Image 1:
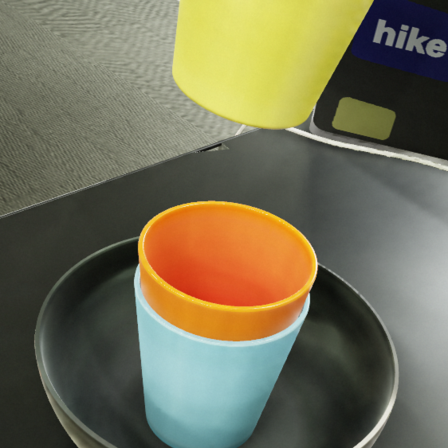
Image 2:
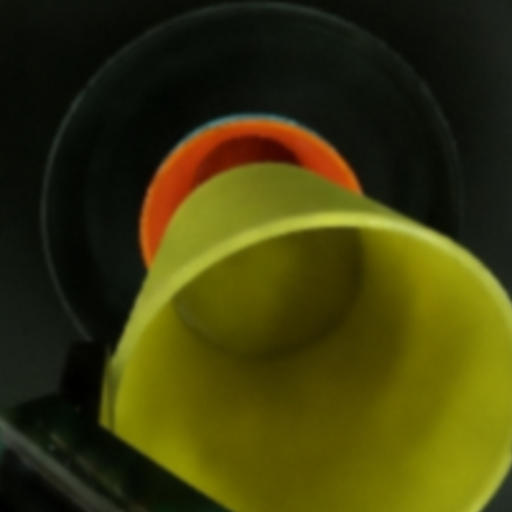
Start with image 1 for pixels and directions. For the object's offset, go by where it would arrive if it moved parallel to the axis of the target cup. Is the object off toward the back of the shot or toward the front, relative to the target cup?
Toward the back
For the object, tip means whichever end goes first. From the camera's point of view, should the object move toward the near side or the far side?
Toward the near side.
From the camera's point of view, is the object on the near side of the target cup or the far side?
The far side.
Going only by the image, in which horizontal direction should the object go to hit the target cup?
Rightward
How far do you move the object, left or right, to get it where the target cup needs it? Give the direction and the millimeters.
6.3 mm right
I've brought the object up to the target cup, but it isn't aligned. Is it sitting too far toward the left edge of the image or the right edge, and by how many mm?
The left edge, 6.3 mm
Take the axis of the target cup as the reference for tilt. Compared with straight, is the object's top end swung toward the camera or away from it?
The top end is swung away from the camera.
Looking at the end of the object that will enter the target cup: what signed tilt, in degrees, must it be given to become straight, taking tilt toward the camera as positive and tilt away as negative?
-2°
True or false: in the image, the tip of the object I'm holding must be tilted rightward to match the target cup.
True
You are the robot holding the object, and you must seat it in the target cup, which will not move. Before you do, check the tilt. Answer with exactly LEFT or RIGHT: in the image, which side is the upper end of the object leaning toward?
RIGHT
